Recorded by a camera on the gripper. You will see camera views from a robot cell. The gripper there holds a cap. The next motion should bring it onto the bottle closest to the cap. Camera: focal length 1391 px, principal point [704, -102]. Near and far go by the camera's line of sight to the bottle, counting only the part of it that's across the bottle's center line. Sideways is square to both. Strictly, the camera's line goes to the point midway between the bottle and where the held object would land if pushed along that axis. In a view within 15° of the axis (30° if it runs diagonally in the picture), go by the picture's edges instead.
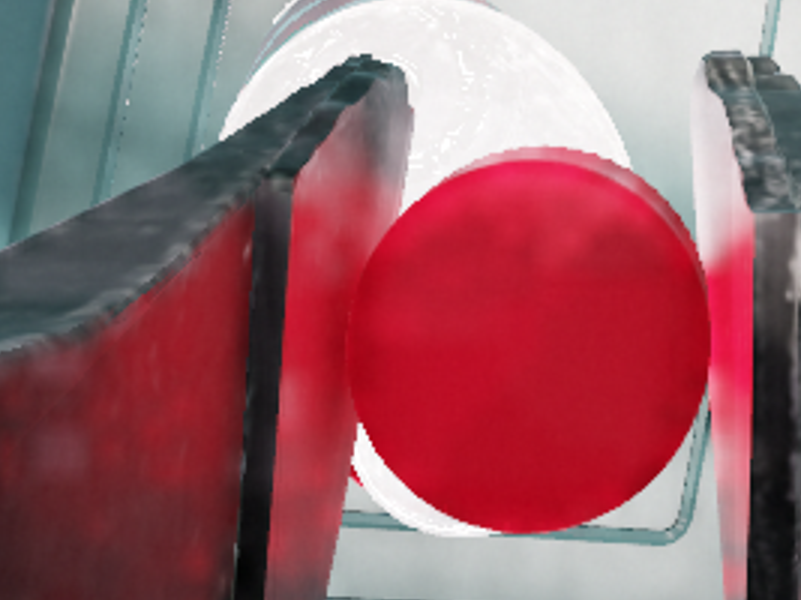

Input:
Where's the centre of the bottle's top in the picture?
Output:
[477, 411]

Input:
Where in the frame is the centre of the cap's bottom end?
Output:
[541, 315]

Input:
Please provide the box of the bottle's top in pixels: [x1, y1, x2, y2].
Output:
[345, 283, 603, 538]

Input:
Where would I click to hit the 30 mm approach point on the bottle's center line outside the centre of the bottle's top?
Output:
[518, 553]

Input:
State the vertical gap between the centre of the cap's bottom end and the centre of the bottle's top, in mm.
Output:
5.7 mm

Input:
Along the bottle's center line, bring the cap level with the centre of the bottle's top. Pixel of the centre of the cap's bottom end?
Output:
[533, 298]

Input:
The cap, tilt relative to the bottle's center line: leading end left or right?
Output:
Right

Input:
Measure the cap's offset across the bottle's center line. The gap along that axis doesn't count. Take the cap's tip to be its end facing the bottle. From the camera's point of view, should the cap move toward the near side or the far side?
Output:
Toward the far side.

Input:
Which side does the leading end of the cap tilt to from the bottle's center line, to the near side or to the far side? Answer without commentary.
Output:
Far side

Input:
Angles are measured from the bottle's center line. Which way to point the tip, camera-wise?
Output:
Toward the camera.
